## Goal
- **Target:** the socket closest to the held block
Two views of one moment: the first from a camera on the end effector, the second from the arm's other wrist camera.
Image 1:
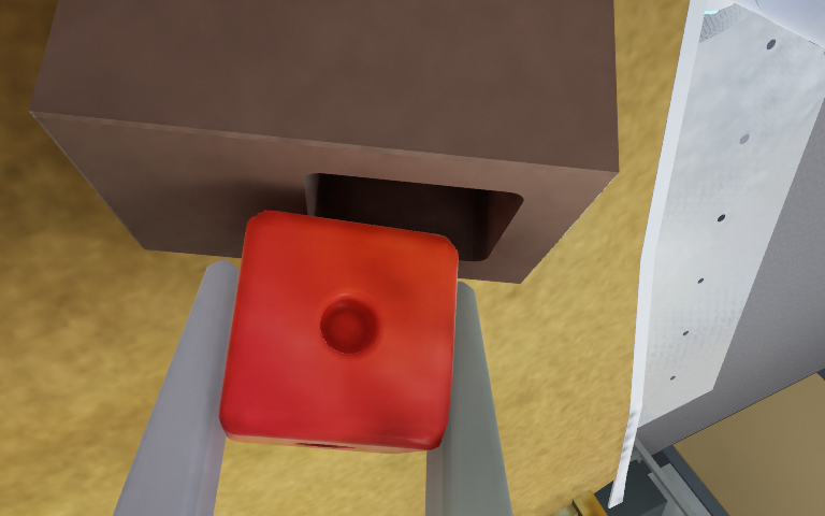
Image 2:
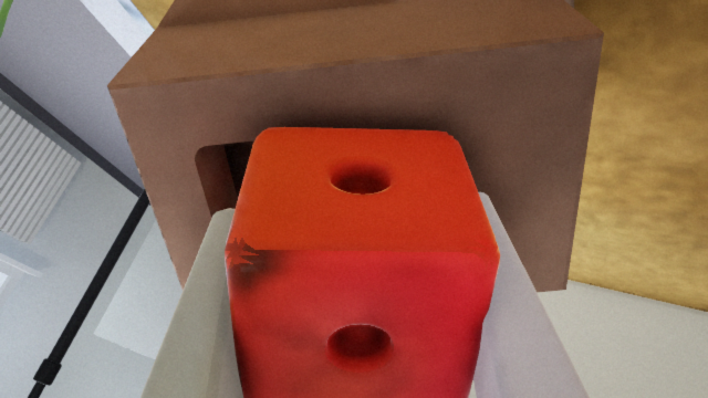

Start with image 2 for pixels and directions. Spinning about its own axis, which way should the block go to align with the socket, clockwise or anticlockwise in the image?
It should go anticlockwise.

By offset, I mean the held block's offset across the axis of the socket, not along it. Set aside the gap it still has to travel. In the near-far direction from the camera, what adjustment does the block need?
Move it farther from the camera.

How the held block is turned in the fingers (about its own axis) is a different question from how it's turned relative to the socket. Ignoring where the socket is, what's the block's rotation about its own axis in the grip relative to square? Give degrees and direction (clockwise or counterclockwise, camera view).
6° clockwise

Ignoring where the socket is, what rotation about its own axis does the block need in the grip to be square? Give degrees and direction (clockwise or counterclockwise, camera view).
6° counterclockwise

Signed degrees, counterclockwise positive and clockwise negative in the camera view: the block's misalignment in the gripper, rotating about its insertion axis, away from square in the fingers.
-6°

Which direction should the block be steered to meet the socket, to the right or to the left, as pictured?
It should be steered to the left.

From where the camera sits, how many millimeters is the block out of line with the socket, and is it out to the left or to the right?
9.7 mm, to the right
